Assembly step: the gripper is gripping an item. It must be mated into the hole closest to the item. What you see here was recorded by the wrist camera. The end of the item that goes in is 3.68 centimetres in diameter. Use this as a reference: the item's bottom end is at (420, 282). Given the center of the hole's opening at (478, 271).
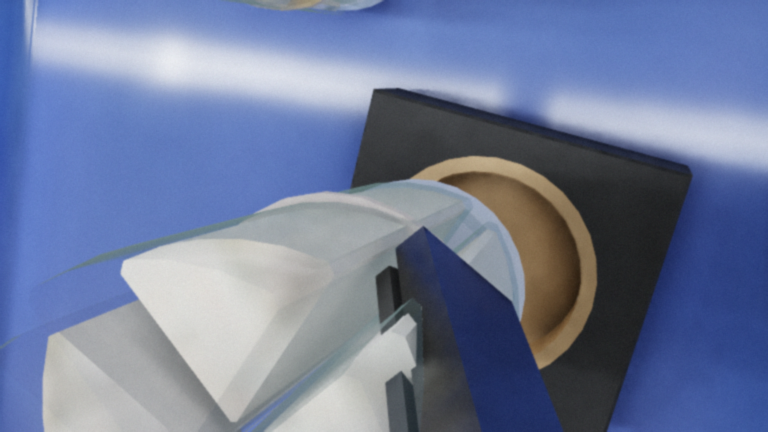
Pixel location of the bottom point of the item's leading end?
(420, 383)
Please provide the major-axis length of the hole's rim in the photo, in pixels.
202 px
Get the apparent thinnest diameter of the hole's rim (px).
191 px
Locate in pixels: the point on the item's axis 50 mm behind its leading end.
(302, 384)
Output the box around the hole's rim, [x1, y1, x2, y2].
[382, 171, 580, 367]
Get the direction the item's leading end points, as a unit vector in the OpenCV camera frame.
[0.32, -0.16, 0.94]
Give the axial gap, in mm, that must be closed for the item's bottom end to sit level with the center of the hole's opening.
24 mm
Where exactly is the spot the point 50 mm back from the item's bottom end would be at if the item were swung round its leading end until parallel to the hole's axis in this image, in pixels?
(308, 383)
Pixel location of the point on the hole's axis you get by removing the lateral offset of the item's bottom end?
(450, 302)
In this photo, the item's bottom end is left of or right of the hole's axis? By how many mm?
Left, 5 mm
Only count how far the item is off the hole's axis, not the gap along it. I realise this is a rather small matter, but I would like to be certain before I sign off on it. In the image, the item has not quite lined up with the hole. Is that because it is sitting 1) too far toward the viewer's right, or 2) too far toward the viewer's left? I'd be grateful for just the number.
2
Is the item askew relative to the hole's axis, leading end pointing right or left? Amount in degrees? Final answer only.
Right, 1 degree
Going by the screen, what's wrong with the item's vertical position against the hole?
It's high
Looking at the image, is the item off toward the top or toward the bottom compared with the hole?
It's off toward the top of the image.
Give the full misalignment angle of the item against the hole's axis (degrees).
1 degree
